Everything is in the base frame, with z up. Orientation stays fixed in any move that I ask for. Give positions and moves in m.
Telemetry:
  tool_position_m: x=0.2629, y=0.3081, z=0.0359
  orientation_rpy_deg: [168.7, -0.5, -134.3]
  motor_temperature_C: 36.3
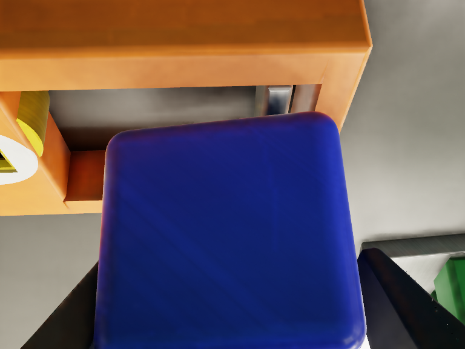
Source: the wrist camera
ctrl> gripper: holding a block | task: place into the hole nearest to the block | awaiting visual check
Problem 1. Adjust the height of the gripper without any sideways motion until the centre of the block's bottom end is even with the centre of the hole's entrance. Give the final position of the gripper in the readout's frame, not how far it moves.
x=0.2629, y=0.3081, z=0.0333
